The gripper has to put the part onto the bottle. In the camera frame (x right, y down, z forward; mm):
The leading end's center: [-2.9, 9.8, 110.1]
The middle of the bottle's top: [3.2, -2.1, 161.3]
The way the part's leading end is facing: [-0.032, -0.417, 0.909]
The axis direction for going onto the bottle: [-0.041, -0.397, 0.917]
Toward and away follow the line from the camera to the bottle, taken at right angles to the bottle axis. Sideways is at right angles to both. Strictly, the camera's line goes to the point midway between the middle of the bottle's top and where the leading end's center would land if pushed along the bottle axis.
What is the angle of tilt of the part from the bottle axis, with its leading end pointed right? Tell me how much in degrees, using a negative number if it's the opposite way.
1

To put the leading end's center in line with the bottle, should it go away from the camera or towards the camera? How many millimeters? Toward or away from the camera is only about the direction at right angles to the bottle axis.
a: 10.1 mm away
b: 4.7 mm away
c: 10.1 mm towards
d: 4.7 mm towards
a

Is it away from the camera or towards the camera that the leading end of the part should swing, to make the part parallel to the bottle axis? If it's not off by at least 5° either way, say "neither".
neither

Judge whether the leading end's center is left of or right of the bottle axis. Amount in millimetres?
left, 7.3 mm
